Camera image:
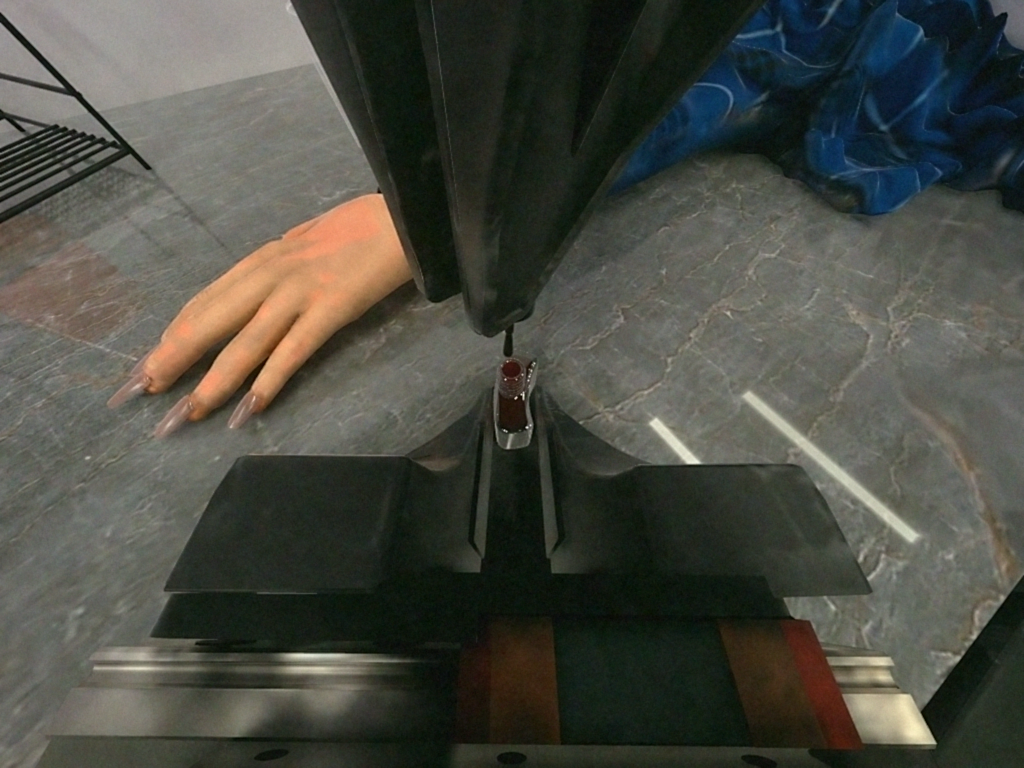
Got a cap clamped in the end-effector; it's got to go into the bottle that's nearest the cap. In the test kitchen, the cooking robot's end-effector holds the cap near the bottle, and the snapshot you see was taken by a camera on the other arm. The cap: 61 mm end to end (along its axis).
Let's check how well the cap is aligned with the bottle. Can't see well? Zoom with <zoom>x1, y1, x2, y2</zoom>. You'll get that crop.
<zoom>470, 310, 570, 410</zoom>
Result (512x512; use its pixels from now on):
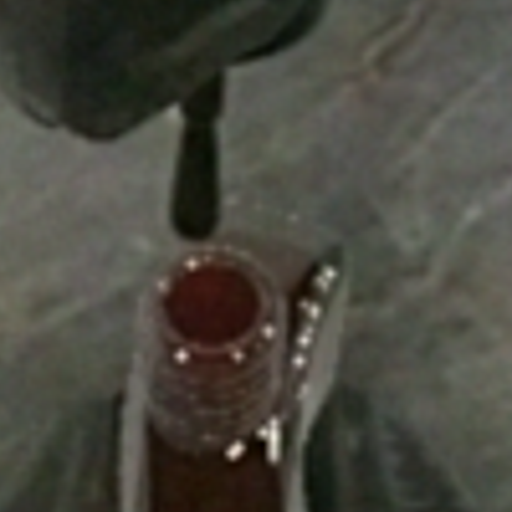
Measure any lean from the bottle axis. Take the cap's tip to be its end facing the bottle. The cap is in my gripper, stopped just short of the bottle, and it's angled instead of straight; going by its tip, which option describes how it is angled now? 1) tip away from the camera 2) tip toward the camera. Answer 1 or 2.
2
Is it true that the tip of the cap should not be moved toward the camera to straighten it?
Yes
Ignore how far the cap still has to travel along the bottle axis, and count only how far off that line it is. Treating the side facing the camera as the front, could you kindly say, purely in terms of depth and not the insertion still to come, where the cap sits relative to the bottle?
Behind it
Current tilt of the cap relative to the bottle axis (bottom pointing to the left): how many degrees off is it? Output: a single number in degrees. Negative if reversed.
4
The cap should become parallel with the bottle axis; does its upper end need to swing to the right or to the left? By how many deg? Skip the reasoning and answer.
4 deg left
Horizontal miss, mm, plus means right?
-1.0 mm
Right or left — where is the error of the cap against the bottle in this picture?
Left
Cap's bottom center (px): (194, 227)
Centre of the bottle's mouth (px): (211, 303)
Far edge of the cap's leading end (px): (192, 205)
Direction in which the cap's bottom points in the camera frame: [-0.04, 0.52, 0.85]
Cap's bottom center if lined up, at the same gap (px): (208, 240)
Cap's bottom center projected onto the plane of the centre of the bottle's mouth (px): (197, 290)
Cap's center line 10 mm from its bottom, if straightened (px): (189, 143)
